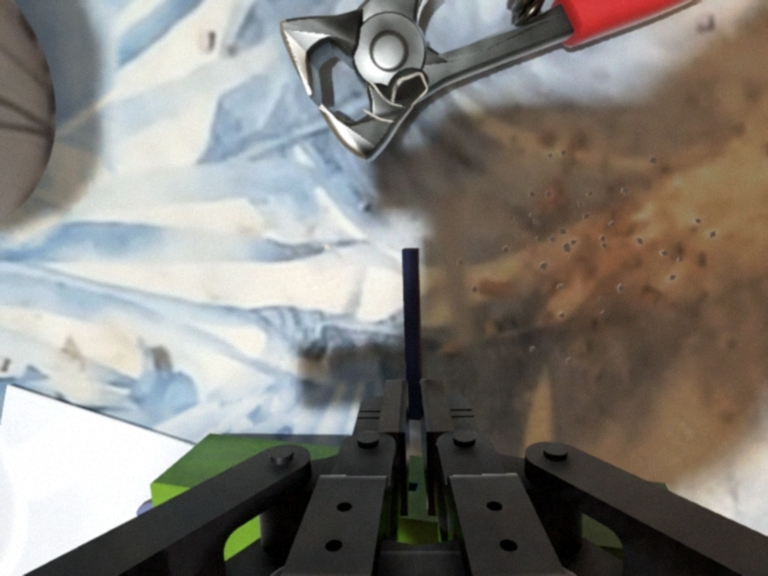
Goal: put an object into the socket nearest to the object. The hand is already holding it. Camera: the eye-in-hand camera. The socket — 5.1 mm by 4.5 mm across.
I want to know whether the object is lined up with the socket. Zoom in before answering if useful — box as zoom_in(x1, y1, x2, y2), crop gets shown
zoom_in(310, 296, 590, 576)
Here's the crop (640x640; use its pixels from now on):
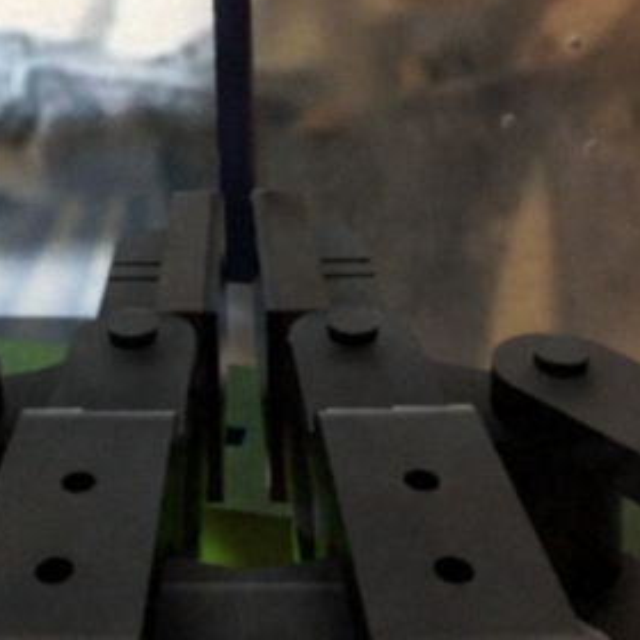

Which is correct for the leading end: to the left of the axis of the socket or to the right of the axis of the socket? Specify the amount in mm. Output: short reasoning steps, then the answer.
Leading end at (239, 278), socket at (226, 435)
Gap along the axis ≈ 25.3 mm
Pushed straight in, it lands at (241, 446)
Its miss has a component of 15.1 px to the right
Scale that way ≈ 7.16 px/mm
Offset = 15.1 / 7.16 = 2.1 mm
Answer: Right, 2.1 mm

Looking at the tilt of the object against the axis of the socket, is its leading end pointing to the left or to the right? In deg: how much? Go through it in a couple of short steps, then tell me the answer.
Leading end at (239, 278)
30 mm back along its center line: (233, 62)
If it were straight, that would be at (236, 62)
The difference has a component of 2.6 px to the left
At about 7.79 px/mm, that's 2.6 / 7.79 = 0.3 mm
Its rear end leans asin(0.3 / 30) = 1° that way, so its leading end points to the right
Answer: Right, 1 degree

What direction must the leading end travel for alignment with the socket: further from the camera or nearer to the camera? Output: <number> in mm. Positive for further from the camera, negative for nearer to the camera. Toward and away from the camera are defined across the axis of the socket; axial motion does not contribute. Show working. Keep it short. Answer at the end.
Leading end at (239, 278), socket at (226, 435)
Gap along the axis ≈ 25.3 mm
Pushed straight in, it lands at (241, 446)
Its miss has a component of 11.3 px nearer to the camera
Scale that way ≈ 4.31 px/mm
Offset = 11.3 / 4.31 = 2.6 mm
Answer: +2.6
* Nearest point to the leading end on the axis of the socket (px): (223, 269)
